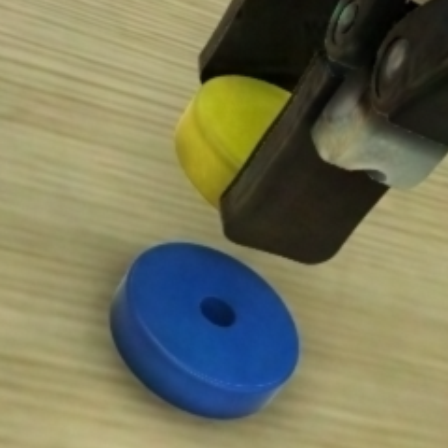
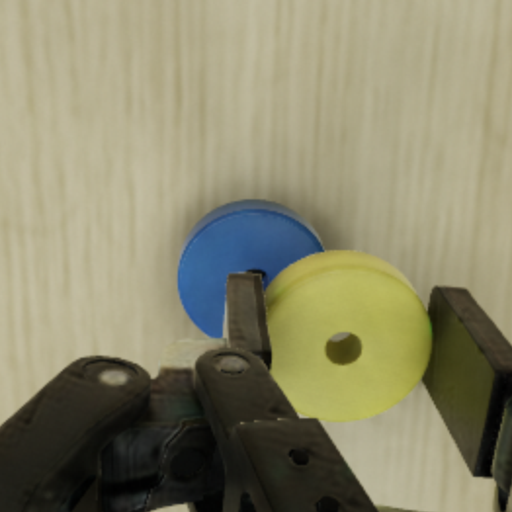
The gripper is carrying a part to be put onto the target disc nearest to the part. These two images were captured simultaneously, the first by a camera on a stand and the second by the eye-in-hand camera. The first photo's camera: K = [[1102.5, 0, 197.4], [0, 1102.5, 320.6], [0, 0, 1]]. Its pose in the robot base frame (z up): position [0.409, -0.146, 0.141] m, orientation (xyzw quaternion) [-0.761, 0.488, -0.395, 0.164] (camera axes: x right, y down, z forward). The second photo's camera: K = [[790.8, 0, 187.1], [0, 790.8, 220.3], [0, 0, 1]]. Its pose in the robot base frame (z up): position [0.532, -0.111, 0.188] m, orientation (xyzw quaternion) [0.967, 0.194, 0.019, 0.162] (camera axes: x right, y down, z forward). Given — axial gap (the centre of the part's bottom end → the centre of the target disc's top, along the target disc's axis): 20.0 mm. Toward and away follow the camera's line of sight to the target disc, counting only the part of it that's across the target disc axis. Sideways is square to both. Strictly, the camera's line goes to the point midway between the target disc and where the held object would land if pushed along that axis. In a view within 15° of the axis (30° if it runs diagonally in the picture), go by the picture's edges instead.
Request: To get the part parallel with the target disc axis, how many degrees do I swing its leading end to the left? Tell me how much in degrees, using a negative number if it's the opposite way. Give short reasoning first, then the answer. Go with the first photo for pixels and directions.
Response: Leading end at (258, 178)
10 mm back along its center line: (284, 139)
If it were straight, that would be at (283, 140)
The difference has a component of 0.7 px to the right
At about 5.42 px/mm, that's 0.7 / 5.42 = 0.1 mm
Its tail end leans asin(0.1 / 10) = 1° that way, so its leading end points to the left
=> -1
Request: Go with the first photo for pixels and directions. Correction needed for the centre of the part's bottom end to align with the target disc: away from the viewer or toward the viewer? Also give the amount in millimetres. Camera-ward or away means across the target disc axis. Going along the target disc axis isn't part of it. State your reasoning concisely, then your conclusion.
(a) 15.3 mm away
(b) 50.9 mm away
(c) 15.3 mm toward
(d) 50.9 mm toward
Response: The first photo: leading end at (258, 178), target disc at (217, 310)
The second photo: leading end at (336, 325), target disc at (254, 282)
Let g be the gap along the axis, d the offset away from the first photo's camera, and s the offset to the right in the first photo
s ≈ -7.7 mm
In the first photo it looks 25.0 mm out along the axis: 0.78 g + 0.62 d + 0.01 s = 25.0
In the second photo it looks 16.6 mm across the axis (right is positive): 0.76 d - 0.65 s = 16.6
Solving: g = 20.0 mm, d = 15.3 mm
=> c
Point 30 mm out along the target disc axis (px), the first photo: (294, 200)
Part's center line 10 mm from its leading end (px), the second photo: (344, 348)
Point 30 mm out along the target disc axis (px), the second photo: (261, 340)
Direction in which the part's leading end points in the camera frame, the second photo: [0.01, -0.34, 0.94]
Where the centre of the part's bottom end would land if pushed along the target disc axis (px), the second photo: (323, 289)
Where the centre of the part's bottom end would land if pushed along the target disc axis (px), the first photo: (210, 250)
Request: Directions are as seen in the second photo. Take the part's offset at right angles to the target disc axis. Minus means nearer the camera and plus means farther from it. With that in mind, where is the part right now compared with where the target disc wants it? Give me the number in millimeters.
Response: +5.7 mm
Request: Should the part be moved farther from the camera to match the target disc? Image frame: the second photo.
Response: No
